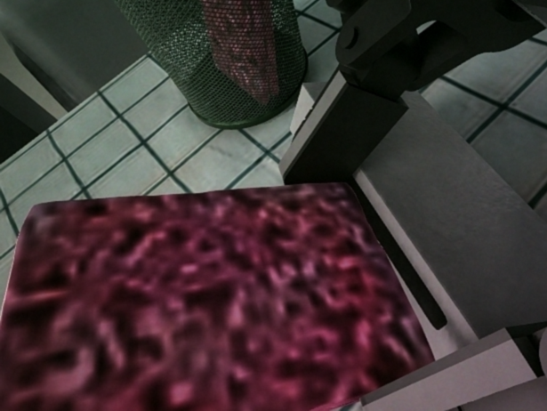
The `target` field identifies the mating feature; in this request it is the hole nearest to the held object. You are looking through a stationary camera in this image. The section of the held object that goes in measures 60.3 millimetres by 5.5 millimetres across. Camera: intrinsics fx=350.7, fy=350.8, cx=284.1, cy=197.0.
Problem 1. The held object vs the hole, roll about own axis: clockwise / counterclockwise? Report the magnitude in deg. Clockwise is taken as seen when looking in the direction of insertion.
counterclockwise, 1°

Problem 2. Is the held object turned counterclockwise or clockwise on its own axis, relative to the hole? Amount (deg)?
counterclockwise, 1°

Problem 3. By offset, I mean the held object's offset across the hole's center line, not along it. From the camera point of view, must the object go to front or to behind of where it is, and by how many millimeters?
To behind, 5.7 mm

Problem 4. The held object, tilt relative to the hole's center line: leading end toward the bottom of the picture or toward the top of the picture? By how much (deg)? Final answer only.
down, 6°

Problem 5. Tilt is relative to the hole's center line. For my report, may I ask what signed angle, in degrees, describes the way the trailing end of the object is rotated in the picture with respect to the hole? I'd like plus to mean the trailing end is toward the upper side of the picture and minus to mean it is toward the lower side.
+6°

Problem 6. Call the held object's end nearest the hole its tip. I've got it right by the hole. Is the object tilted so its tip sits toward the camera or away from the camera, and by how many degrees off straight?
Tip toward the camera, 4°

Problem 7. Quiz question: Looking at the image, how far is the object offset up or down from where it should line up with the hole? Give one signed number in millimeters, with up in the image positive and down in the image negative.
-8.7 mm

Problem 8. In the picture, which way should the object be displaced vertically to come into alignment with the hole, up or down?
Up
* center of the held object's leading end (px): (386, 261)
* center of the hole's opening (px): (380, 231)
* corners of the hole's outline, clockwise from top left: (338, 154), (450, 322), (436, 332), (332, 168)
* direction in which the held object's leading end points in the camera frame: [0.95, -0.09, 0.31]
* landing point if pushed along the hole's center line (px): (402, 256)
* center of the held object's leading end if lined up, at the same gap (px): (365, 235)
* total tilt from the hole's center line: 8°
